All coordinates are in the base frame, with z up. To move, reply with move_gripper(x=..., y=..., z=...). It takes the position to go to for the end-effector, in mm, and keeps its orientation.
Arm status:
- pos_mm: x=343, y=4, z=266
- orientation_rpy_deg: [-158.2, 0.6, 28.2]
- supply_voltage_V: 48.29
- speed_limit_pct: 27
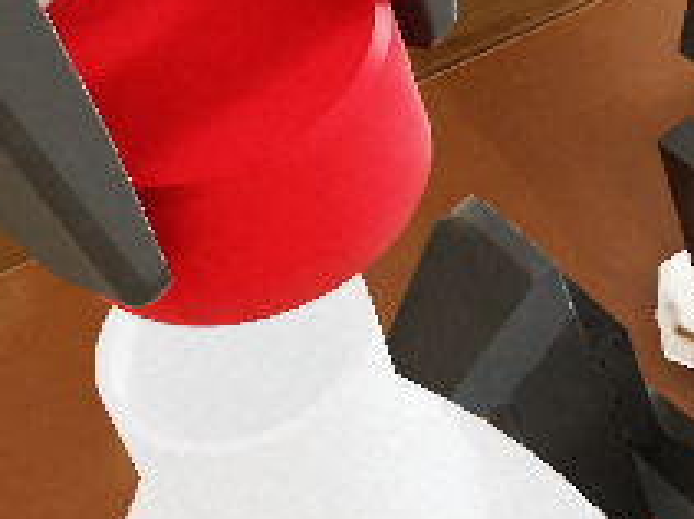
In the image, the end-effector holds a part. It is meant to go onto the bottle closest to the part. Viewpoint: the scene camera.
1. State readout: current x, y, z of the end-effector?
x=343, y=4, z=266
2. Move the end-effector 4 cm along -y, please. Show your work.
Now at x=343, y=4, z=266
Move by x=0, y=-40, z=0
x: 343 + 0 = 343
y: 4 - 40 = -36
z: 266 + 0 = 266
So: move_gripper(x=343, y=-36, z=266)
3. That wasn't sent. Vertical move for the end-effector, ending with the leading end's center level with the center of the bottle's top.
move_gripper(x=343, y=4, z=250)
